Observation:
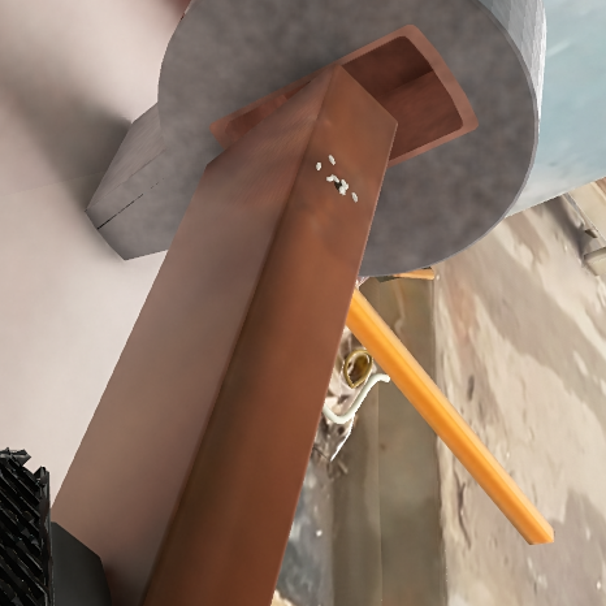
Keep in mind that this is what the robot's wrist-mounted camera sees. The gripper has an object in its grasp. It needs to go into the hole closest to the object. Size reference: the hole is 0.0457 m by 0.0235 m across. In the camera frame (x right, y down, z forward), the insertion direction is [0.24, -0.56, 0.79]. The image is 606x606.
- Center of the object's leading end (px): (298, 146)
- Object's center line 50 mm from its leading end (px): (244, 295)
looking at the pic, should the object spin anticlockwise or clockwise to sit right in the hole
clockwise
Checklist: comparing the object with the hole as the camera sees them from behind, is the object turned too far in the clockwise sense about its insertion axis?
No
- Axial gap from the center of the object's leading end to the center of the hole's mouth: 2 mm
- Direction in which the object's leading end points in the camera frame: [0.25, -0.57, 0.79]
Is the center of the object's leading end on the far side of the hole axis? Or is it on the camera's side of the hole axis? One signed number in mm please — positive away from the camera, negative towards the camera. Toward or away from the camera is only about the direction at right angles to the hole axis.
+7
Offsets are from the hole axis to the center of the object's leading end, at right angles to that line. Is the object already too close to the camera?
No
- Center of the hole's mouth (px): (341, 125)
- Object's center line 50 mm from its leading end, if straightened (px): (248, 294)
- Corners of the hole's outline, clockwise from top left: (220, 125), (408, 31), (469, 124), (282, 209)
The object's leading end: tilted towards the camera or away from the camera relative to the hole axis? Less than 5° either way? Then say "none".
none
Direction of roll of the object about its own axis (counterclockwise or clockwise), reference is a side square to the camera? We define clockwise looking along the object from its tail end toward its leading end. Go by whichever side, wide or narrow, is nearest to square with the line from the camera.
Clockwise
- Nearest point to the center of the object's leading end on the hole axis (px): (340, 130)
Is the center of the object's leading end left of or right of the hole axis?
Left
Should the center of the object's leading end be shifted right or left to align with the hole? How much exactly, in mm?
Right, 7 mm
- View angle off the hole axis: 32°
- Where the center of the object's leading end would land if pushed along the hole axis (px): (300, 141)
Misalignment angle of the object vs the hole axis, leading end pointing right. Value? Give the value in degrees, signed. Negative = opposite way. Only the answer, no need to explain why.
+1
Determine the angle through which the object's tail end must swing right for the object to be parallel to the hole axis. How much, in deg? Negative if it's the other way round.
+1
